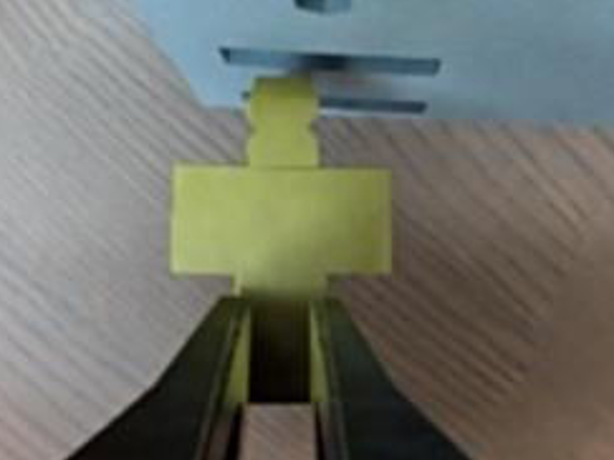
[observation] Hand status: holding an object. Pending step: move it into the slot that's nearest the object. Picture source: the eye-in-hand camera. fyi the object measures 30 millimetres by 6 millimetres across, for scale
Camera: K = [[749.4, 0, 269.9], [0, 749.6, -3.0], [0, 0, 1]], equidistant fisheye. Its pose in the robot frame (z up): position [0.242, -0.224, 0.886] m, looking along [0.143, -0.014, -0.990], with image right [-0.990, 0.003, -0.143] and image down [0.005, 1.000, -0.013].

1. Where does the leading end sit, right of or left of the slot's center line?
Left
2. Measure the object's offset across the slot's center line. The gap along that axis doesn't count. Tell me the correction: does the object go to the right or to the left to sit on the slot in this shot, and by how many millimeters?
To the right, 6.7 millimeters
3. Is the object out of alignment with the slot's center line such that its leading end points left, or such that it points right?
Left
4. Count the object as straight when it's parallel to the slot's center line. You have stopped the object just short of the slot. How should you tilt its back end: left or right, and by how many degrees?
Left, 5°
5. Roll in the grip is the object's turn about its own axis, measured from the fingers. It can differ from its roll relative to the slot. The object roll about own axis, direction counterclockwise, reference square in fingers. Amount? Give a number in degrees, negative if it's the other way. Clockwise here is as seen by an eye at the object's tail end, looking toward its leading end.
-7
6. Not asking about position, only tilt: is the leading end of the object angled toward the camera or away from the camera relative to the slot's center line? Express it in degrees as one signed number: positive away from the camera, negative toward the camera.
-3
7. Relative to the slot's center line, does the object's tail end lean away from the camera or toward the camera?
Away
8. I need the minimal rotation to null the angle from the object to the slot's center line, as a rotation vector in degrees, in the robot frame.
[4, 2, -4]
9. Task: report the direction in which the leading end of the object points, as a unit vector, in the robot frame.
[0.03, -0.94, -0.33]
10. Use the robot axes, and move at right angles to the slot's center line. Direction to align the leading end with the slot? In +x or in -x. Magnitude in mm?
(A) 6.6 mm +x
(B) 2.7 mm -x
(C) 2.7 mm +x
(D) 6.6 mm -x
D
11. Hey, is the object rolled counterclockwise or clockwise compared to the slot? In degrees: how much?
Clockwise, 12°
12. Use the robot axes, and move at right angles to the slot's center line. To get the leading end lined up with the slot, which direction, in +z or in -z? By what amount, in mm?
-z, 0.8 mm
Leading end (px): (281, 78)
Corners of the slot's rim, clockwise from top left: (216, 46), (442, 59), (436, 76), (225, 64)
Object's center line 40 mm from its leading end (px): (279, 359)
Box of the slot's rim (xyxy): [216, 46, 442, 76]
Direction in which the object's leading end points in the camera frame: [0.01, -0.94, 0.34]
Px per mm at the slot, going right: 6.9
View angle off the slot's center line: 71°
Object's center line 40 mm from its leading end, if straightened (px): (252, 359)
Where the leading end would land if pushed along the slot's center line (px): (283, 58)
